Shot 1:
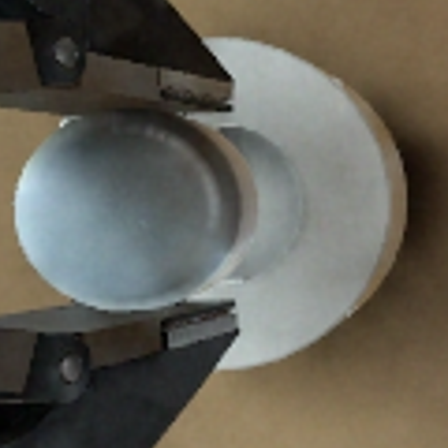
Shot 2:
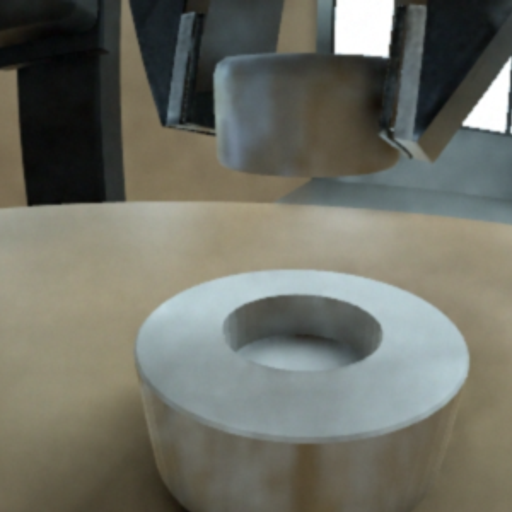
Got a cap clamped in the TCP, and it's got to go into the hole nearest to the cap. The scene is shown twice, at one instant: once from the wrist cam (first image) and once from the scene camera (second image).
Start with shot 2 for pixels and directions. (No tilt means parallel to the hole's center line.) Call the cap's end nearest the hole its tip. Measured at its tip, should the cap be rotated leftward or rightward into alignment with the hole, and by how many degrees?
Leftward, 2°
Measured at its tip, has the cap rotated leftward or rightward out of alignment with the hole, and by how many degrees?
Rightward, 2°
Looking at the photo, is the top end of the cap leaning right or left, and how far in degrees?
Left, 2°
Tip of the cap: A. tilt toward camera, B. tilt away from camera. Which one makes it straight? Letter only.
A
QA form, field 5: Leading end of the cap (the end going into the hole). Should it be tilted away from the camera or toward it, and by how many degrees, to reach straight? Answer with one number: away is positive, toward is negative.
-6°
